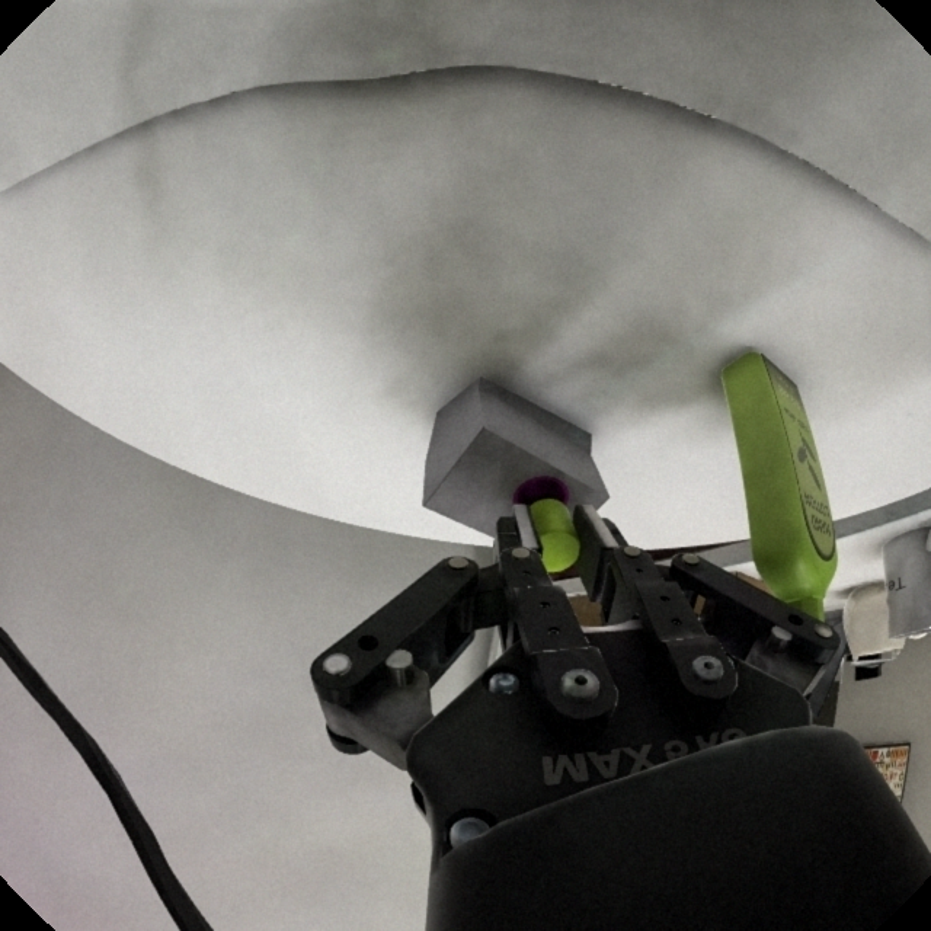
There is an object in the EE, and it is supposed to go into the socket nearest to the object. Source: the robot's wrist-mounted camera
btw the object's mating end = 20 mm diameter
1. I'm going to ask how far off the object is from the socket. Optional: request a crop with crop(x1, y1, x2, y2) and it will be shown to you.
crop(460, 430, 620, 590)
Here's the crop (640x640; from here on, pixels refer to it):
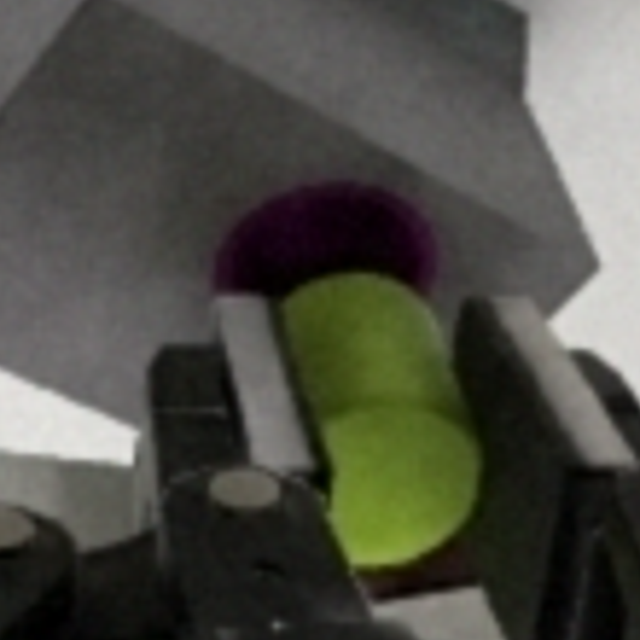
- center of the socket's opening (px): [325, 273]
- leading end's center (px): [346, 353]
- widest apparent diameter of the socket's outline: 197 px
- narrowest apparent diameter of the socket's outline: 147 px
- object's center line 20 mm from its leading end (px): [380, 466]
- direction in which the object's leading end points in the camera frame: [0.00, -0.42, 0.91]
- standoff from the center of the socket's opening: 10.8 mm
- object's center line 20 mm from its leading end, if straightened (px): [382, 496]
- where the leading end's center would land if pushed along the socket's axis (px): [329, 286]
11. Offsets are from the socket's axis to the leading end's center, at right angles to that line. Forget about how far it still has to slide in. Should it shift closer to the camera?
Yes
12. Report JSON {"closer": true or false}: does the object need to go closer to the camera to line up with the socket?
{"closer": true}
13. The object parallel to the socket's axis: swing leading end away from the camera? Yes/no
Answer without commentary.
no
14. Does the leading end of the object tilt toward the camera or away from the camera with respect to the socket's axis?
away
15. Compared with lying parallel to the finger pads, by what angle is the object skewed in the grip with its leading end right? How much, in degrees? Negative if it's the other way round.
-1
